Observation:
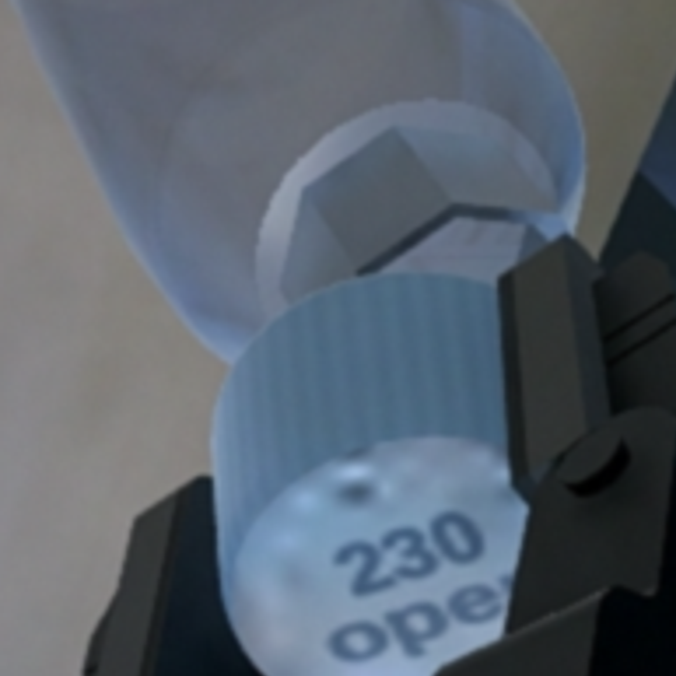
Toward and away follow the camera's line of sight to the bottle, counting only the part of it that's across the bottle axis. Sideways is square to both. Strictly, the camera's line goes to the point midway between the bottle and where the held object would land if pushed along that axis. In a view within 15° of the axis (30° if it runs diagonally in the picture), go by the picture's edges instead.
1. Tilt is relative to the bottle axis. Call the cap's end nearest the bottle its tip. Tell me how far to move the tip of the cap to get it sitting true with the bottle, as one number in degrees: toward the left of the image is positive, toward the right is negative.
15°
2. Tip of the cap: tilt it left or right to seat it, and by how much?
Left by 15°
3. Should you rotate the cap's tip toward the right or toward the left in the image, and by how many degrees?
Toward the left, 15°
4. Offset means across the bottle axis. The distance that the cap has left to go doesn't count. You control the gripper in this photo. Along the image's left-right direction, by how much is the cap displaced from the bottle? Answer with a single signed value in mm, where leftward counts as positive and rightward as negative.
+9.9 mm
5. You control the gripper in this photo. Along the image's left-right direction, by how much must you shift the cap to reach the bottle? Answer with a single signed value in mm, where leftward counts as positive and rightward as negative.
-9.9 mm
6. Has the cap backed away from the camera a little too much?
No
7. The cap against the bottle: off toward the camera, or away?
toward the camera
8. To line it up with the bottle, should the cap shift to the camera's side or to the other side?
the other side
